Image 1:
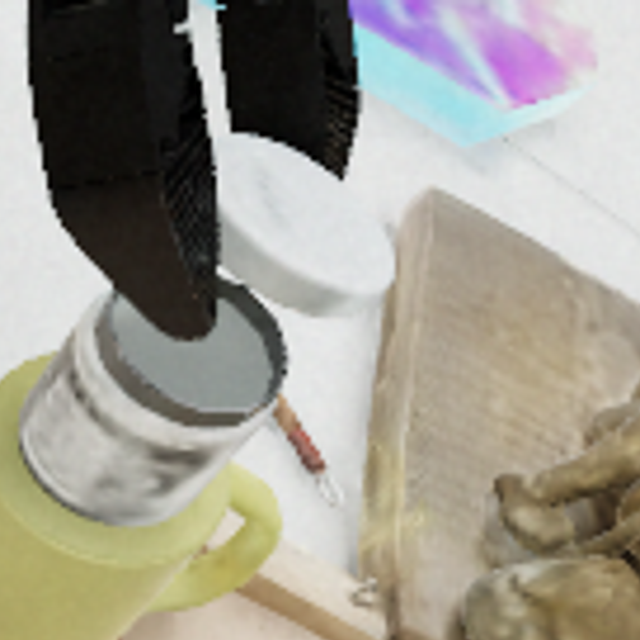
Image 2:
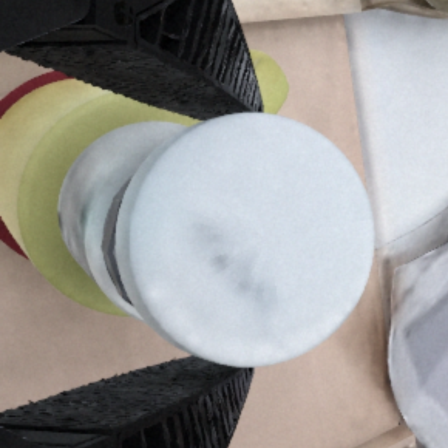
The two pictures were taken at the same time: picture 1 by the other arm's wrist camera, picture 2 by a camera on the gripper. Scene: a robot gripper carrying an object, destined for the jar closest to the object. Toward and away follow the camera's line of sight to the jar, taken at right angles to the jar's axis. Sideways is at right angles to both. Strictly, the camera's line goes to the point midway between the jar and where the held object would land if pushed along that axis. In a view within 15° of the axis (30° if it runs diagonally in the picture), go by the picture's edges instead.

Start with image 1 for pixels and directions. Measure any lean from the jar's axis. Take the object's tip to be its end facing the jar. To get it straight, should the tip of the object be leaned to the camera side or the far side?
Lean it 12° to the far side.
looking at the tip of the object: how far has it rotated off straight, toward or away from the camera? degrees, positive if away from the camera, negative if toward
-12°
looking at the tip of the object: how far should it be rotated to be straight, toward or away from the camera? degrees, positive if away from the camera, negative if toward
+12°
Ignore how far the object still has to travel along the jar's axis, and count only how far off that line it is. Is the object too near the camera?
No
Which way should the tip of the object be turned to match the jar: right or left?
Right
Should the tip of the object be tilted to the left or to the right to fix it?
The tip should be tilted to the right.
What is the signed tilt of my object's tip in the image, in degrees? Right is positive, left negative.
-2°
